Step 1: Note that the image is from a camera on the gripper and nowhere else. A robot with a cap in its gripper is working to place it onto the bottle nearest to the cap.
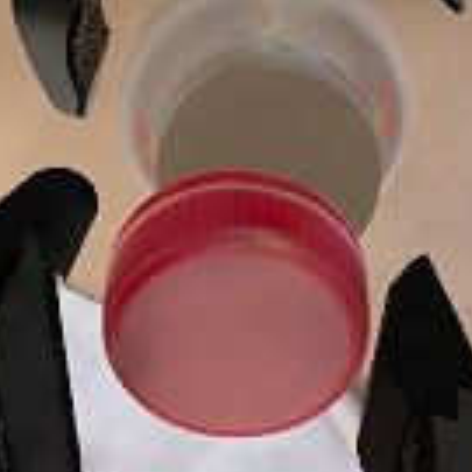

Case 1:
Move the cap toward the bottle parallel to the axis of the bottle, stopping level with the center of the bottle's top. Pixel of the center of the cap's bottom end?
(237, 256)

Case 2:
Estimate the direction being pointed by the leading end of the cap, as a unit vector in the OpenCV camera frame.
[0.02, -0.55, 0.84]

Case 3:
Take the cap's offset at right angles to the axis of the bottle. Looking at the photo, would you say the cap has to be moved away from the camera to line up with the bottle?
No

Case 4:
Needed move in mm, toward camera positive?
13.8 mm

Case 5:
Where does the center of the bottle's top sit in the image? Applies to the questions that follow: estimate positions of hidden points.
(269, 180)

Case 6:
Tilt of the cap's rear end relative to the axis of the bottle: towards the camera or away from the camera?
Away

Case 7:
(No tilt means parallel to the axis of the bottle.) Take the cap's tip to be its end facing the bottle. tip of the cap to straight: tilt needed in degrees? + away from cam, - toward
+9°

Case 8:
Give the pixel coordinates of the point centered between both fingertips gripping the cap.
(235, 292)

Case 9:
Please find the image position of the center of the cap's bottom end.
(236, 280)

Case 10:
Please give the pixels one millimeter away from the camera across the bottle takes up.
5.7

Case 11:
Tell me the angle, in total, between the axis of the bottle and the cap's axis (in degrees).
9 degrees
